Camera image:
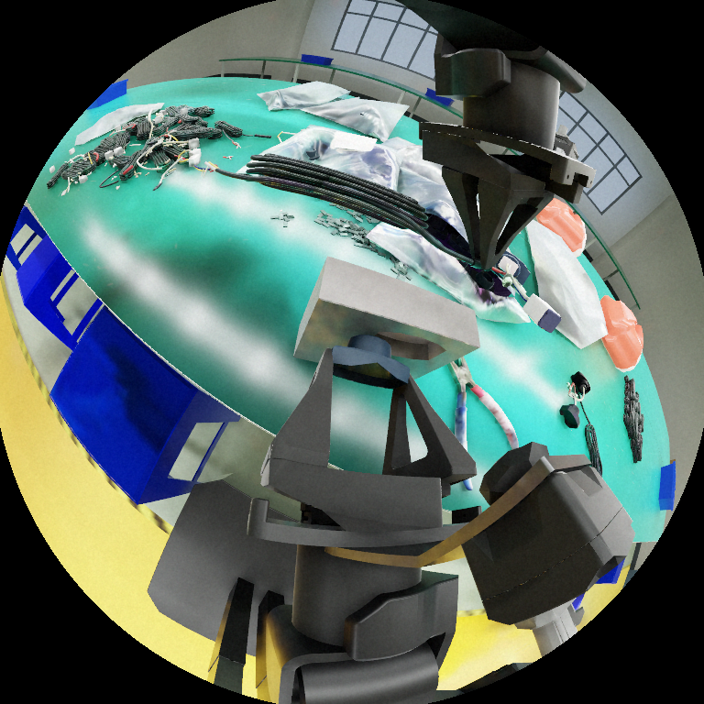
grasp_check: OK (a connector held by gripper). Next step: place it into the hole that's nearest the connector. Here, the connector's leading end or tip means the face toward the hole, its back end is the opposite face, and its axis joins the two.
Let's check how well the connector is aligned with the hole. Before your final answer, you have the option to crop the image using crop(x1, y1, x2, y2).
crop(260, 180, 530, 450)
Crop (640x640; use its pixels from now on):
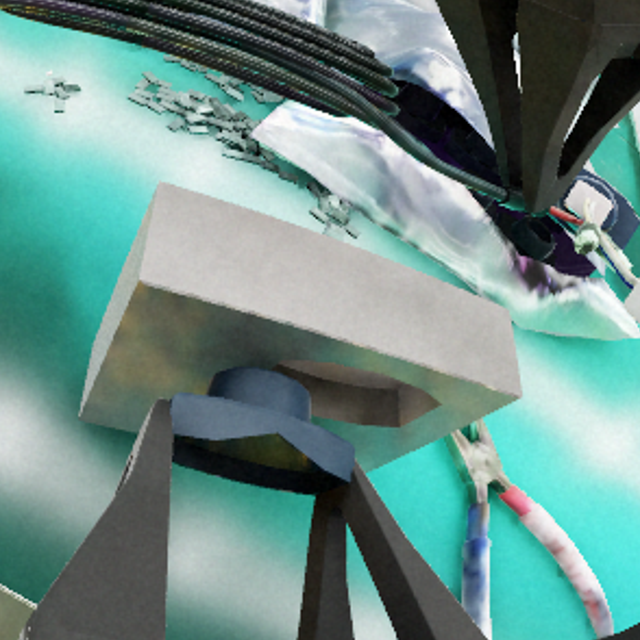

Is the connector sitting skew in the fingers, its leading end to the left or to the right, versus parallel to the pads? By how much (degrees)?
0°

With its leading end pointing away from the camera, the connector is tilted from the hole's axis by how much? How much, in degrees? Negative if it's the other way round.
-1

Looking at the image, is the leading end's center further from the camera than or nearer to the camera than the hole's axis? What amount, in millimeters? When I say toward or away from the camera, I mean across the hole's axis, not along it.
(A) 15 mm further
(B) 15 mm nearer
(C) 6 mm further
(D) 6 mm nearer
B

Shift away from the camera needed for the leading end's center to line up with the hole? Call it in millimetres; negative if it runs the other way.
+15

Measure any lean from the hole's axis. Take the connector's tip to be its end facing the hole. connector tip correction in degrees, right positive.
-5

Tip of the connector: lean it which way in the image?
Left
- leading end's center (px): (261, 386)
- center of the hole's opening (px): (348, 397)
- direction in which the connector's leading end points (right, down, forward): [0.16, -0.91, 0.37]
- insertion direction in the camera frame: [0.09, -0.91, 0.40]
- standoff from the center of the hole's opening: 5 mm
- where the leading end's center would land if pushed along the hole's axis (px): (262, 371)
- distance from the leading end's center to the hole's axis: 29 mm
